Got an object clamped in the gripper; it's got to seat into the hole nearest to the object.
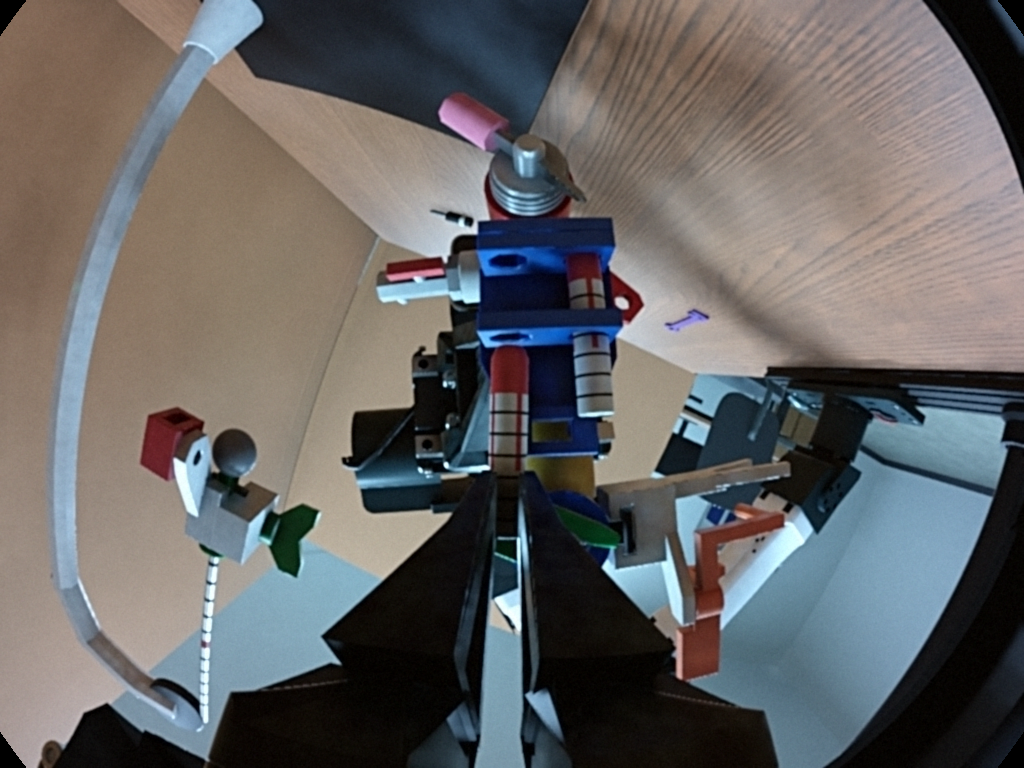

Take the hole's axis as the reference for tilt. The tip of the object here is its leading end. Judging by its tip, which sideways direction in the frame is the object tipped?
Right
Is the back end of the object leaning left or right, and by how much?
Left, 3.5°
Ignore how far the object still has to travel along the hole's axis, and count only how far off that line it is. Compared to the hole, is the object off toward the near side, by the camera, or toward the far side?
Toward the near side, 3.0 mm.
